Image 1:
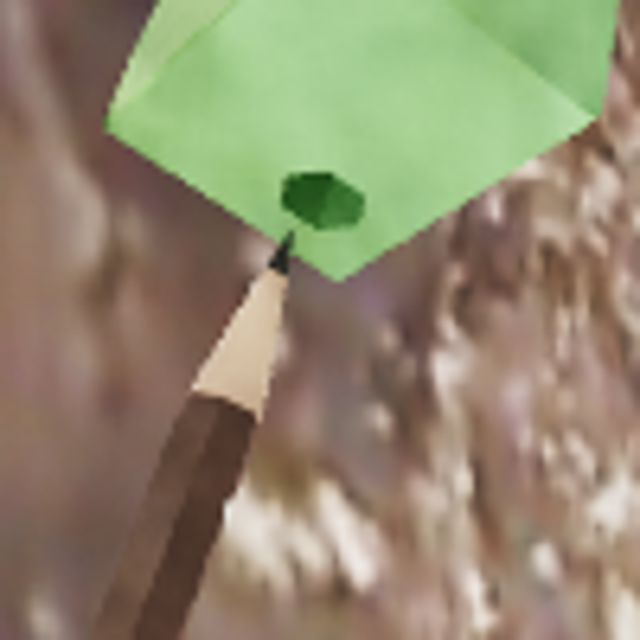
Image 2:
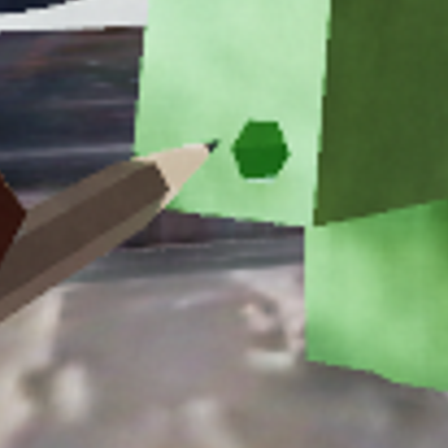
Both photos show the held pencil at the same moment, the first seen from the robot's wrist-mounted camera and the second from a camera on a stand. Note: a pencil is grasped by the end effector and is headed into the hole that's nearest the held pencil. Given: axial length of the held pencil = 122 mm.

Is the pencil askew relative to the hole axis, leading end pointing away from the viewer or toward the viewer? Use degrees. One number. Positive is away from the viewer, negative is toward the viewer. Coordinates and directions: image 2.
2
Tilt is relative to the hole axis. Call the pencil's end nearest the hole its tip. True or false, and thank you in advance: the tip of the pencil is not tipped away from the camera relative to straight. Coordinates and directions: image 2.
False
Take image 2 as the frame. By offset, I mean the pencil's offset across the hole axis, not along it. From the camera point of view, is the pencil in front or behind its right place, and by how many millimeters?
Behind, 2.2 mm
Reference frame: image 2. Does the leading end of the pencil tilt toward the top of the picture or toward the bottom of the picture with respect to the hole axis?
up
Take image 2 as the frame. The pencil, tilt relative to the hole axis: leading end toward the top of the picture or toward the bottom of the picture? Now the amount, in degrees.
up, 15°
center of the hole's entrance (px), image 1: (322, 201)
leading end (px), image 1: (291, 233)
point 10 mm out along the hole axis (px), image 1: (294, 291)
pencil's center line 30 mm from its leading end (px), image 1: (162, 571)
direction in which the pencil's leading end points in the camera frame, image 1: [0.34, -0.89, 0.30]
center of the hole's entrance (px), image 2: (260, 151)
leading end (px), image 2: (217, 141)
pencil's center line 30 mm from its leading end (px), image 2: (62, 235)
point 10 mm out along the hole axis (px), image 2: (216, 154)
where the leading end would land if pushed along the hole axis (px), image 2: (243, 140)
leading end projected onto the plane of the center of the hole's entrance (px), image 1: (308, 180)
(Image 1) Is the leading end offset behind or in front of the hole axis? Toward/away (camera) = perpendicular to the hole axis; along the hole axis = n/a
in front
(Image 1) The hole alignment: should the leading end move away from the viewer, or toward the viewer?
away
